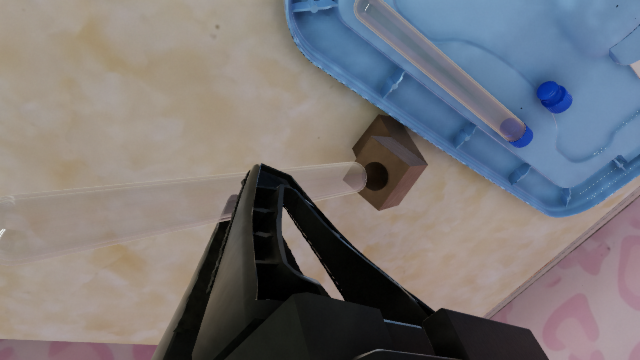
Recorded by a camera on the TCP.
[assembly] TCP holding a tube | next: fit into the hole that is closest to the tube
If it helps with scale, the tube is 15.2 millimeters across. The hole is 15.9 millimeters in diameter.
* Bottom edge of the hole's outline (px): [376, 190]
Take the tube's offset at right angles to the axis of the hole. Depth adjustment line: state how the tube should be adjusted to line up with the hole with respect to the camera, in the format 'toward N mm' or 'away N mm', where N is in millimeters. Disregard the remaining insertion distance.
away 1.6 mm
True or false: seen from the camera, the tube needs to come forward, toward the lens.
False
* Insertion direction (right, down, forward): [0.53, -0.06, 0.84]
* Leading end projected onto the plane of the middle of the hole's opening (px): [377, 174]
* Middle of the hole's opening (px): [374, 176]
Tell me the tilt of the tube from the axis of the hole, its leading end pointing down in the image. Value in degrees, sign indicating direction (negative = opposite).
-1
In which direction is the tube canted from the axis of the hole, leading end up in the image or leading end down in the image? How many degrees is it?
1 deg up
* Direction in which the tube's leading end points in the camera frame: [0.53, -0.08, 0.84]
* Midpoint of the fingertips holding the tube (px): [258, 188]
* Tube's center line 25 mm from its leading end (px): [326, 181]
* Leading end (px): [352, 177]
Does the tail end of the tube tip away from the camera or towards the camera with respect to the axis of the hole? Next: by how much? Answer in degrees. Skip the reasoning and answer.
0 deg
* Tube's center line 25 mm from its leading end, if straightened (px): [326, 180]
